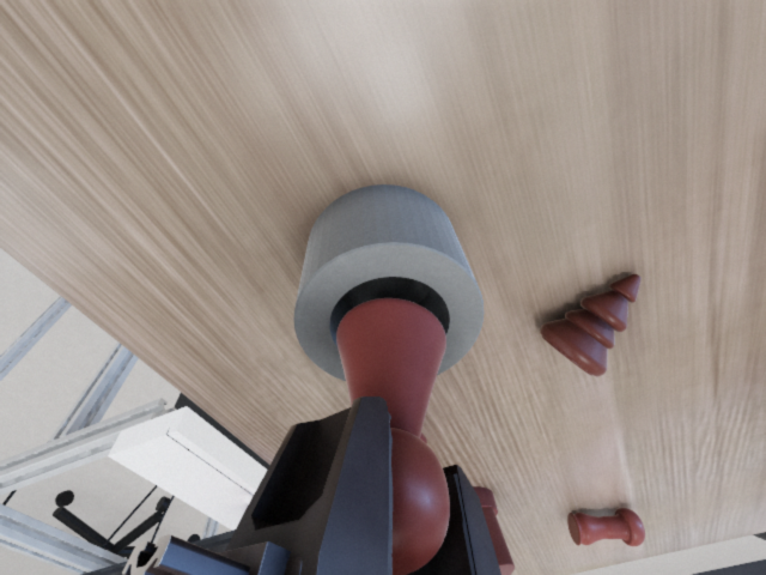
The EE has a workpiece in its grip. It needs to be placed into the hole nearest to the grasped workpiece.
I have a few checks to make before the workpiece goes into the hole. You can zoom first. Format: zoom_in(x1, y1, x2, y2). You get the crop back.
zoom_in(290, 200, 490, 400)
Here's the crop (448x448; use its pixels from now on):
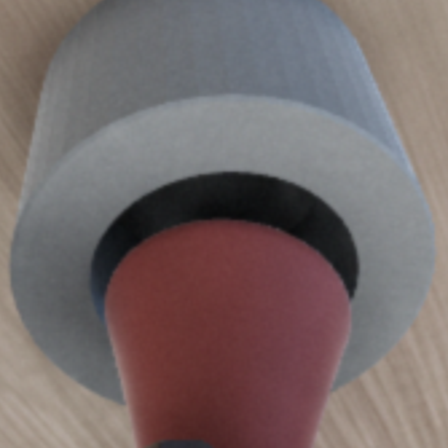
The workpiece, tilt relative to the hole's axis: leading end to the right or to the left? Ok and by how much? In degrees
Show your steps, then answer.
Leading end at x=227, y=307
20 mm back along its center line: x=219, y=407
If it were straight, that would be at x=238, y=404
The difference has a component of 18.6 px to the left
At about 7.06 px/mm, that's 18.6 / 7.06 = 2.6 mm
Its tail end leans asin(2.6 / 20) = 7° that way, so its leading end points to the right
Answer: Right, 7 degrees
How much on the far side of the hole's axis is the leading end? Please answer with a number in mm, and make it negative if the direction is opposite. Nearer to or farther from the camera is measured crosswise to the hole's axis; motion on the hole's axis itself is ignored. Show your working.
Leading end at x=227, y=307, hole at x=224, y=282
Gap along the axis ≈ 3.2 mm
Pushed straight in, it lands at x=226, y=293
Its miss has a component of 11.0 px further from the camera
Scale that way ≈ 4.61 px/mm
Offset = 11.0 / 4.61 = 2.4 mm
Answer: 2.4
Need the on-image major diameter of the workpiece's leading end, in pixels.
241 px
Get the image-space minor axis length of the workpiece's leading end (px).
171 px
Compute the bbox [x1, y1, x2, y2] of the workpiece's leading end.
[108, 213, 349, 386]
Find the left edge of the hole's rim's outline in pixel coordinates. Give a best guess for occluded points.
x=91, y=296
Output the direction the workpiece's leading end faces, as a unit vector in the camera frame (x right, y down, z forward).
[0.07, -0.61, 0.79]
